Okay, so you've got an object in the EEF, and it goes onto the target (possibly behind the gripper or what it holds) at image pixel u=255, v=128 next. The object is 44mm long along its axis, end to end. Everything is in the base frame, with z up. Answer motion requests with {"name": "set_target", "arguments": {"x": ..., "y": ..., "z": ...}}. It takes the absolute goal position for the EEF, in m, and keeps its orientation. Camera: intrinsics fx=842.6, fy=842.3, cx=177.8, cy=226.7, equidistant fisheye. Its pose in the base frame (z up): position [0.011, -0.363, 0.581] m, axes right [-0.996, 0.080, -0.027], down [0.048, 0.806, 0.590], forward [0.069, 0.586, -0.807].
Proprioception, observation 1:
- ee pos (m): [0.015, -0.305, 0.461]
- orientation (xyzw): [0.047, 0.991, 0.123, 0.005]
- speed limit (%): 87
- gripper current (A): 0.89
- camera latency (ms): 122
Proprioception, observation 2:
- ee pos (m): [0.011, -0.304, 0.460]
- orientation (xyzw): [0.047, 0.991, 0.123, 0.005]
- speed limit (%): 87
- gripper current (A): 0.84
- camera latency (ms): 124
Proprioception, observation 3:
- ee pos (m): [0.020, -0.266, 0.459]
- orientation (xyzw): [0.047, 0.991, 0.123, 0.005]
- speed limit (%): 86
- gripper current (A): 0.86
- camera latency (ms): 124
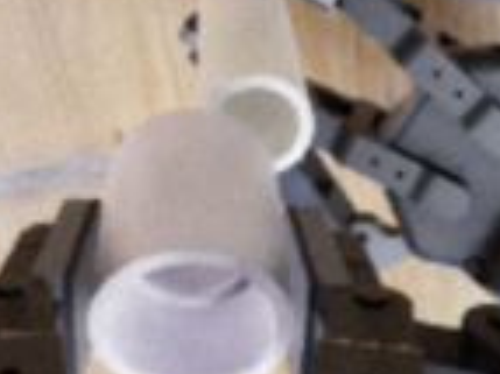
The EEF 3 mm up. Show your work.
Now at [0.020, -0.266, 0.459]
Move by [0.000, 0.000, 0.003]
x: 0.020 + 0.000 = 0.020
y: -0.266 + 0.000 = -0.266
z: 0.459 + 0.003 = 0.462
Answer: {"name": "set_target", "arguments": {"x": 0.020, "y": -0.266, "z": 0.462}}
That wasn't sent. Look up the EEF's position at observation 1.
[0.015, -0.305, 0.461]
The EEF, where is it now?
[0.020, -0.266, 0.459]
